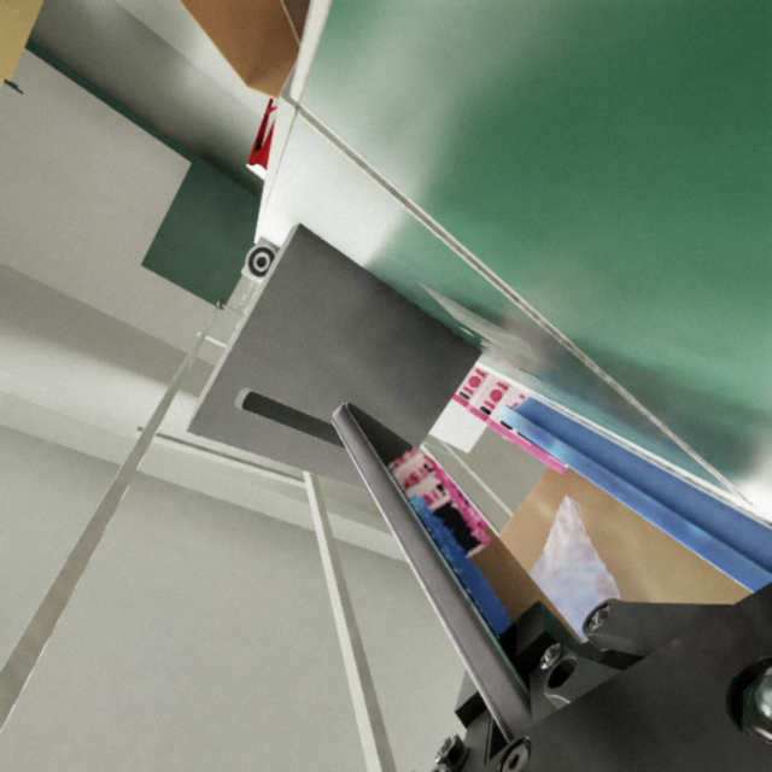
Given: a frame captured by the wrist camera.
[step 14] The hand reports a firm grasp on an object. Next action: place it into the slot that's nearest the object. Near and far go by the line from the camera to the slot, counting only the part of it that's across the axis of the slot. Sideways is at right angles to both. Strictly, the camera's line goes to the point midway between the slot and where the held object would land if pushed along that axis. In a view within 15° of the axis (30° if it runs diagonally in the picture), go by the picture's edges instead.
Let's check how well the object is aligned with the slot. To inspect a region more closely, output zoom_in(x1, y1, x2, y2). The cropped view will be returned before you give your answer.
zoom_in(190, 270, 580, 660)
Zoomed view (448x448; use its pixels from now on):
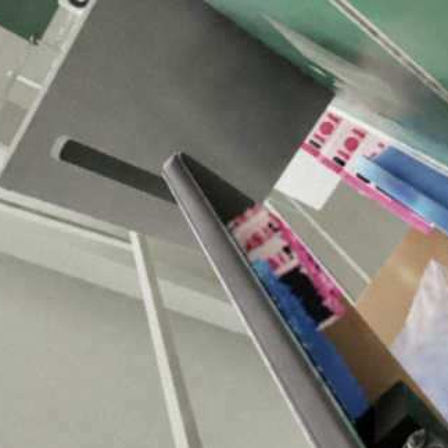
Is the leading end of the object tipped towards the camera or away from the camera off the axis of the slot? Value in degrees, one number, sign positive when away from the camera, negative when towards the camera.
-11.6
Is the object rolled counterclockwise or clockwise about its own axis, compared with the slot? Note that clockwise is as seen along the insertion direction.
clockwise
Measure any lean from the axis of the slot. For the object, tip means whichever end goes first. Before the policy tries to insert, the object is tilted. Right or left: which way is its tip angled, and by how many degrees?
Left, 2.1 degrees
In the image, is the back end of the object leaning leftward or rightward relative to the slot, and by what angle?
Rightward, 2.1°
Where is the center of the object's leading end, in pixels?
(228, 194)
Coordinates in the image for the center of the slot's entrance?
(147, 182)
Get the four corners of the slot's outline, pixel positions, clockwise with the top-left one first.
(67, 137), (221, 202), (211, 218), (56, 158)
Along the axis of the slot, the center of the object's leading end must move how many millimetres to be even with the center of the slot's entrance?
30.8 mm
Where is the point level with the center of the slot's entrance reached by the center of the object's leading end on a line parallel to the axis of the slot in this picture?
(205, 161)
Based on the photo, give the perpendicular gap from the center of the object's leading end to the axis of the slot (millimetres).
27.8 mm
